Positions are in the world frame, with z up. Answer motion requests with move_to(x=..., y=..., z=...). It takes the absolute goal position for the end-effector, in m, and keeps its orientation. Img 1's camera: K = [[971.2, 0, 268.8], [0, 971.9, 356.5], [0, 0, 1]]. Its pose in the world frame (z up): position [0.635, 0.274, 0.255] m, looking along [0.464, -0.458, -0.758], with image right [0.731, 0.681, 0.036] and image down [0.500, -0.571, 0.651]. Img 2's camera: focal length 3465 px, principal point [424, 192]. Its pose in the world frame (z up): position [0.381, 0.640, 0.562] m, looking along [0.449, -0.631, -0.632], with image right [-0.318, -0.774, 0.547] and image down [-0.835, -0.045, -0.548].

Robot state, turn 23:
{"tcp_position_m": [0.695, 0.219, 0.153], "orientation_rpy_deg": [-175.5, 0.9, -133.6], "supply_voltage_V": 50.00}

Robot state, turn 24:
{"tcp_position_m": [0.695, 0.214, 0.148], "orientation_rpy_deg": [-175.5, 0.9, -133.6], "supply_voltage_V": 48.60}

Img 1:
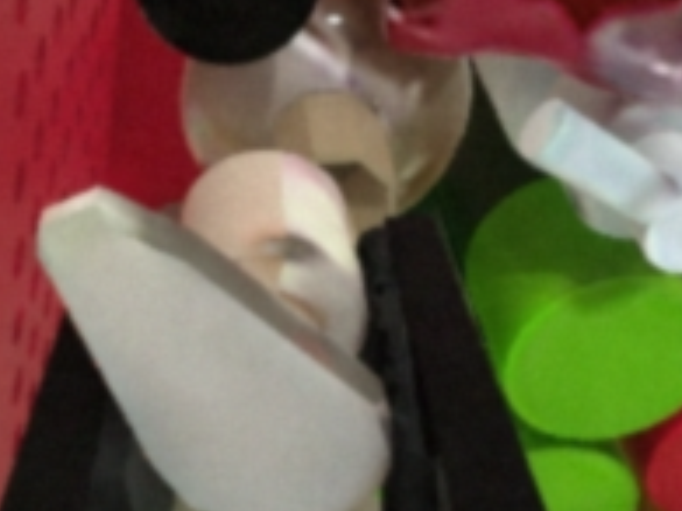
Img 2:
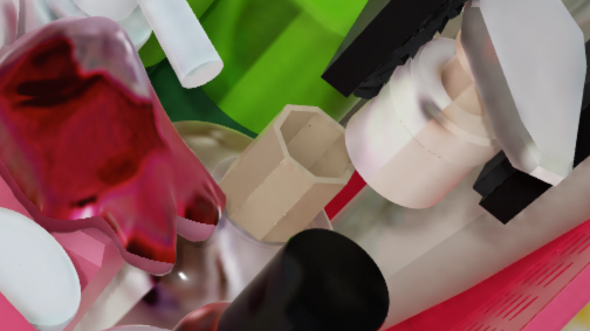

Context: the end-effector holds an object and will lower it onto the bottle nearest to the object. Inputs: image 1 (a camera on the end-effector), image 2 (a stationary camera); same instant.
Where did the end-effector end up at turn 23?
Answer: [0.695, 0.219, 0.153]
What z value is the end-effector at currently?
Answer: 0.148 m
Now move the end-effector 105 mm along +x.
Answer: move_to(x=0.800, y=0.214, z=0.148)
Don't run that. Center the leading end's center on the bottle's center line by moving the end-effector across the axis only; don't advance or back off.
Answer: move_to(x=0.709, y=0.217, z=0.148)
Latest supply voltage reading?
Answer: 48.60 V
